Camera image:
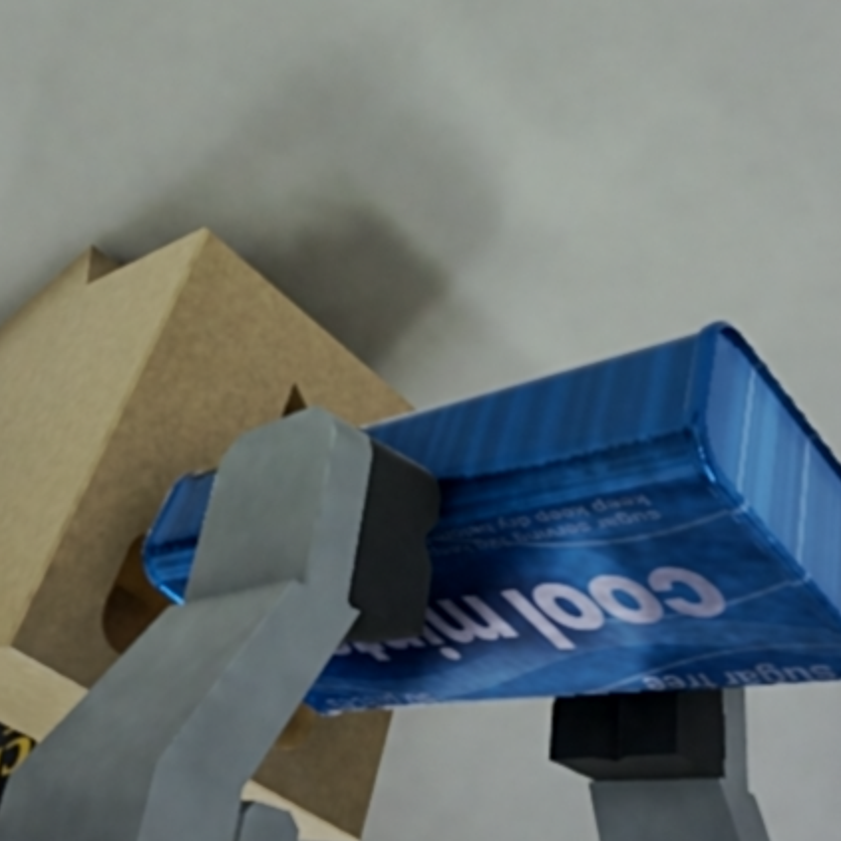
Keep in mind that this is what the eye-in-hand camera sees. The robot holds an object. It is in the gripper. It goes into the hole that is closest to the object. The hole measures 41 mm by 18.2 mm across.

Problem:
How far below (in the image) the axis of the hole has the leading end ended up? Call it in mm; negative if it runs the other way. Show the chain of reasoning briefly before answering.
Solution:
Leading end at (261, 595), hole at (224, 641)
Gap along the axis ≈ 13.2 mm
Pushed straight in, it lands at (202, 603)
Its miss has a component of 40.1 px toward the top of the picture
Scale that way ≈ 7.18 px/mm
Offset = 40.1 / 7.18 = 5.6 mm
Answer: -5.6

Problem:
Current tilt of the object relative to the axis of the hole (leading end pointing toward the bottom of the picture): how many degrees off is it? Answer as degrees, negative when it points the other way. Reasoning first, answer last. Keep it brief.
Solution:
Leading end at (261, 595)
50 mm back along its center line: (563, 546)
If it were straight, that would be at (562, 556)
The difference has a component of 10.2 px toward the top of the picture
At about 9.56 px/mm, that's 10.2 / 9.56 = 1.1 mm
Its back end leans asin(1.1 / 50) = 1° that way, so its leading end points toward the bottom of the picture
Answer: 1

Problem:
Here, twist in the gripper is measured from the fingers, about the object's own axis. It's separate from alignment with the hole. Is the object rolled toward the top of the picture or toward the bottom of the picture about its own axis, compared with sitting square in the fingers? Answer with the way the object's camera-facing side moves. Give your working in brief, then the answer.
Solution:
Across its leading end, its midline runs from (237, 653) to (283, 542)
Square in the fingers, that would run from (247, 659) to (274, 536)
So it's rolled about 13° toward the top of the picture
Answer: up

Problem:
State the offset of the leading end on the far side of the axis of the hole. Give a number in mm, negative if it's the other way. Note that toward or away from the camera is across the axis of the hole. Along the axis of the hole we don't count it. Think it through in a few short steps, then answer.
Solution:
Leading end at (261, 595), hole at (224, 641)
Gap along the axis ≈ 13.2 mm
Pushed straight in, it lands at (202, 603)
Its miss has a component of 19.8 px nearer to the camera
Scale that way ≈ 5.53 px/mm
Offset = 19.8 / 5.53 = 3.6 mm
Answer: -3.6

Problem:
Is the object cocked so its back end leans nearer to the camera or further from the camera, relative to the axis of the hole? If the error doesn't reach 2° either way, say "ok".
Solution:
ok

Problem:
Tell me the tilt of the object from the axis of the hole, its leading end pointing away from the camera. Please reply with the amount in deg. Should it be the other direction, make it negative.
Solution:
-1

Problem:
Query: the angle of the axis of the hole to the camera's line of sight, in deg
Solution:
38°

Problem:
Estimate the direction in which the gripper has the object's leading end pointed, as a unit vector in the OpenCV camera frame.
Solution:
[-0.72, 0.28, 0.64]

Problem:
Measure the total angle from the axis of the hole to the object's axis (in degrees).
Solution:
1°
